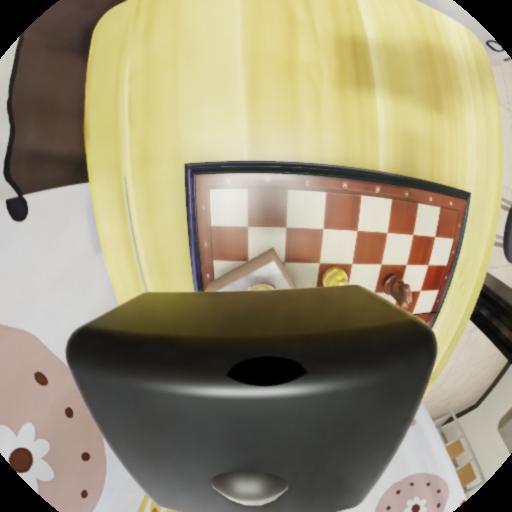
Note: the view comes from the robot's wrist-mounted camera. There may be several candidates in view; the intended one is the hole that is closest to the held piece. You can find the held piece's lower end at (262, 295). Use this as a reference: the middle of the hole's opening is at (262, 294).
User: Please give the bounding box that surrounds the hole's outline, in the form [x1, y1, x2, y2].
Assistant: [247, 280, 278, 307]
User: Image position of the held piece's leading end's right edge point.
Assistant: (277, 295)
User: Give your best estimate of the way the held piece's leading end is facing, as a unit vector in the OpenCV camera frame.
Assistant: [0.04, -0.54, 0.84]
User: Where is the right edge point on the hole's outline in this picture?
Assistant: (278, 294)
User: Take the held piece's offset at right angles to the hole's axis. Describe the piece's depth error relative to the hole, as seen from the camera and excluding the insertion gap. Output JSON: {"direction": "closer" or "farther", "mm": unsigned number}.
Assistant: {"direction": "closer", "mm": 6.0}
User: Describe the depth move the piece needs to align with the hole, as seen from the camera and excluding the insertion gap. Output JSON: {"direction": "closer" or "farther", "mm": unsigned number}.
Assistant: {"direction": "farther", "mm": 6.0}
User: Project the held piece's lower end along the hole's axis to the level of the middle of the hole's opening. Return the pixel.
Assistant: (262, 288)
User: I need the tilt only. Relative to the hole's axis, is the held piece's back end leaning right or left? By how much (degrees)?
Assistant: Right, 1 degree
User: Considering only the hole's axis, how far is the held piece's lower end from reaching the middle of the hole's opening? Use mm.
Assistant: 11.5 mm
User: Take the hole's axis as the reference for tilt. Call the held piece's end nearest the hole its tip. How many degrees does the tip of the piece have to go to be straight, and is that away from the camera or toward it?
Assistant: 12°, away from the camera
